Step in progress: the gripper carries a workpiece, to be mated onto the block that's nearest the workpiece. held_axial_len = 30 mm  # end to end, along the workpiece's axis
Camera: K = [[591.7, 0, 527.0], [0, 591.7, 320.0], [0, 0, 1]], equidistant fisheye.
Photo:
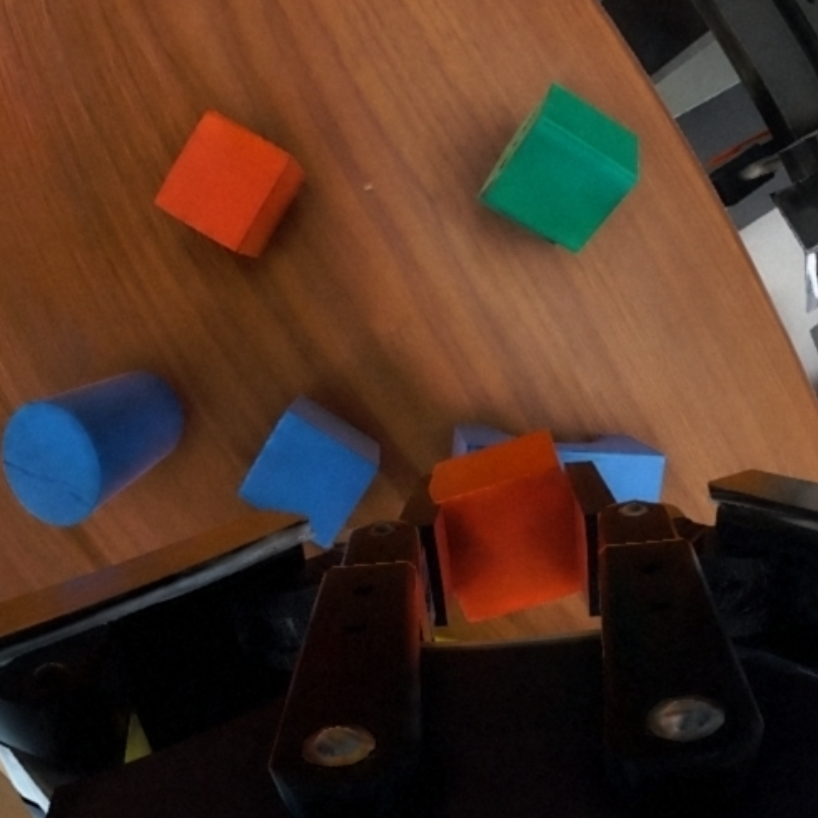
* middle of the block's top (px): (566, 499)
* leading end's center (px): (509, 497)
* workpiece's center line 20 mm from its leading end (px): (510, 528)
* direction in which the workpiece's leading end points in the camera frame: [-0.04, -0.05, 1.00]
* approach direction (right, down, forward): [-0.24, -0.03, 0.97]
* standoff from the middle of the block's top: 16 mm
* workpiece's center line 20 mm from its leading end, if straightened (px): (528, 526)
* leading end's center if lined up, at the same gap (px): (584, 519)
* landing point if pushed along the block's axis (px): (497, 479)
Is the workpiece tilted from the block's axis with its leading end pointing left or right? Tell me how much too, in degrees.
11° right
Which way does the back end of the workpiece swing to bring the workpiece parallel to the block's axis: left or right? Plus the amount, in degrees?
11° right
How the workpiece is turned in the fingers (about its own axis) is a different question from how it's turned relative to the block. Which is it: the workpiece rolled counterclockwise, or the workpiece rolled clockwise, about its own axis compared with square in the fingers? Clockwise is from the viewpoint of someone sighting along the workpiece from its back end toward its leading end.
counterclockwise
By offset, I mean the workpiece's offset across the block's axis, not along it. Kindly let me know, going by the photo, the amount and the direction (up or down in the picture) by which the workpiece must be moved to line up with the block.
Down, 8 mm
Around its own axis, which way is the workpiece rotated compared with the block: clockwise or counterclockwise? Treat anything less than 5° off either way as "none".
counterclockwise
